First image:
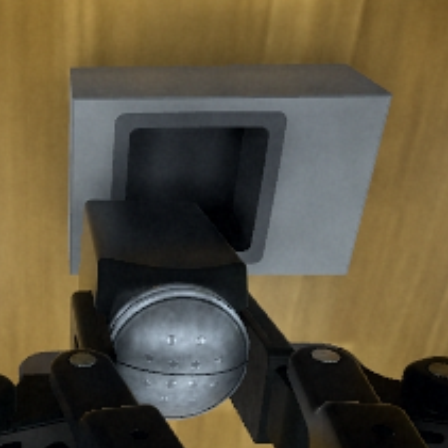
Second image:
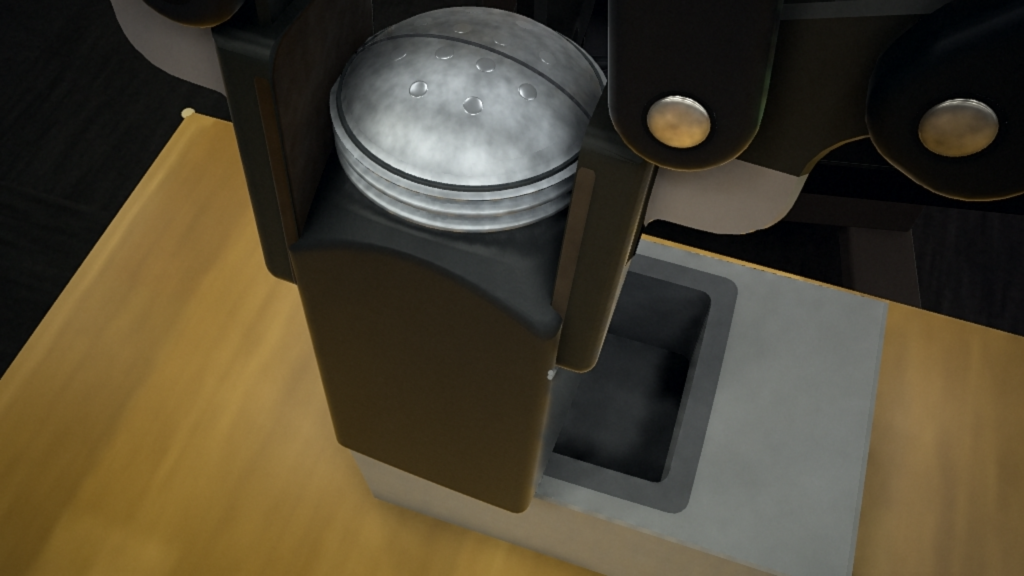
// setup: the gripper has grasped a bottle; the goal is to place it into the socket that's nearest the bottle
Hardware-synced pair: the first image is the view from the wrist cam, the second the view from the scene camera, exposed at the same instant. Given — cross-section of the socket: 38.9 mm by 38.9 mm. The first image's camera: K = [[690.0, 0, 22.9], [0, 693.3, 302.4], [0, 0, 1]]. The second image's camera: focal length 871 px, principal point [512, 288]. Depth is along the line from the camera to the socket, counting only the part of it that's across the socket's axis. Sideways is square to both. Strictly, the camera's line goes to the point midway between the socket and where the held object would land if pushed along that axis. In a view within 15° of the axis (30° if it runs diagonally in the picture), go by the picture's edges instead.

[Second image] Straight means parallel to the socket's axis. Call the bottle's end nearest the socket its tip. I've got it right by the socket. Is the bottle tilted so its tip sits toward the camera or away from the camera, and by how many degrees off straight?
Tip toward the camera, 7°
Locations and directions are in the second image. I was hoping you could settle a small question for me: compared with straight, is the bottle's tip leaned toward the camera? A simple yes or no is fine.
Yes
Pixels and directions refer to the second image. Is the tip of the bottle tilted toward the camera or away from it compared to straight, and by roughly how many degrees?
Toward the camera, 7°
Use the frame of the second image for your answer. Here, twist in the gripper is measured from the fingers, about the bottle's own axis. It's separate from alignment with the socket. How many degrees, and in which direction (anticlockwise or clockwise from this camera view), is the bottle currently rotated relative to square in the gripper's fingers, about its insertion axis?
2°, clockwise
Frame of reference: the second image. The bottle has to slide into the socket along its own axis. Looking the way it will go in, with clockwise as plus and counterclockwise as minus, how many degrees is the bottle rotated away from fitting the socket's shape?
+3°
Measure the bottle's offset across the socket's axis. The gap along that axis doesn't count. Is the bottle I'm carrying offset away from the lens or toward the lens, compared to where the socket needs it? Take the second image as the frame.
It's offset toward the lens.
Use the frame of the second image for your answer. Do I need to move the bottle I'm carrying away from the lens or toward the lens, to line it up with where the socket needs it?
I need to move it away from the lens.
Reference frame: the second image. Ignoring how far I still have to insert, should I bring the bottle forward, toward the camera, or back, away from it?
I should bring it back.
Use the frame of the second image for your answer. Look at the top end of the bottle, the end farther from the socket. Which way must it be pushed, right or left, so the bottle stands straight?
Left
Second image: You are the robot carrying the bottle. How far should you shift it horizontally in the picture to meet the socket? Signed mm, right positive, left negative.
+20.6 mm
